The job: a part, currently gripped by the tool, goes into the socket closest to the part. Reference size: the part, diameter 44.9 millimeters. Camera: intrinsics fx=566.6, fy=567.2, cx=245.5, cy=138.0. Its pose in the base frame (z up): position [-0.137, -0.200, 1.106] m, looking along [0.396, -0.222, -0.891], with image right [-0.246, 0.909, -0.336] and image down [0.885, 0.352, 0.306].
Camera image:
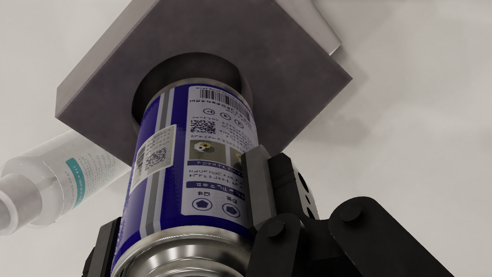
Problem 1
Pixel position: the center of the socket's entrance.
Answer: [193, 110]
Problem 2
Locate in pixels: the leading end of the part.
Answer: [198, 128]
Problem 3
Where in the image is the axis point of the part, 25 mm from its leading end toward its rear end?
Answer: [197, 163]
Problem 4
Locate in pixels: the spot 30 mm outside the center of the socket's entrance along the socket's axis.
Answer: [208, 145]
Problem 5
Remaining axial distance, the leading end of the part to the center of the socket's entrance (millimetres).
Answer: 8 mm
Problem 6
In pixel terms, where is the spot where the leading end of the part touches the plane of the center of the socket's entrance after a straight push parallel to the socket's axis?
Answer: [195, 120]
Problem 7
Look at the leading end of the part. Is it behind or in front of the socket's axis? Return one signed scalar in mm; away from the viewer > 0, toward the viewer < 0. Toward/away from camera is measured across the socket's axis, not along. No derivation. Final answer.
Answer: 4
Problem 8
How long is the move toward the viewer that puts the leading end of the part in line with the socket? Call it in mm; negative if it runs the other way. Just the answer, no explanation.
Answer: 4
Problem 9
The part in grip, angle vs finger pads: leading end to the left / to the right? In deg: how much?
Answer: 0 degrees
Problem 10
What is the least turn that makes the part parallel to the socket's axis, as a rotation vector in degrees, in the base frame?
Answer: [-10, -5, 3]
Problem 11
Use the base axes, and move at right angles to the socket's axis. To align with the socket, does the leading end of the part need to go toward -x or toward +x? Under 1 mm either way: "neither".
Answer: -x
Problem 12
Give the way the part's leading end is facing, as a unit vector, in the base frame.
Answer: [-0.10, -0.42, -0.90]
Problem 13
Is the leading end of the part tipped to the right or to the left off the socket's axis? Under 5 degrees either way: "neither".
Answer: right
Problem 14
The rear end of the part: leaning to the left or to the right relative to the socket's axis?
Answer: left
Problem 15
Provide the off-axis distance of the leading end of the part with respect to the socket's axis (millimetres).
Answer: 4
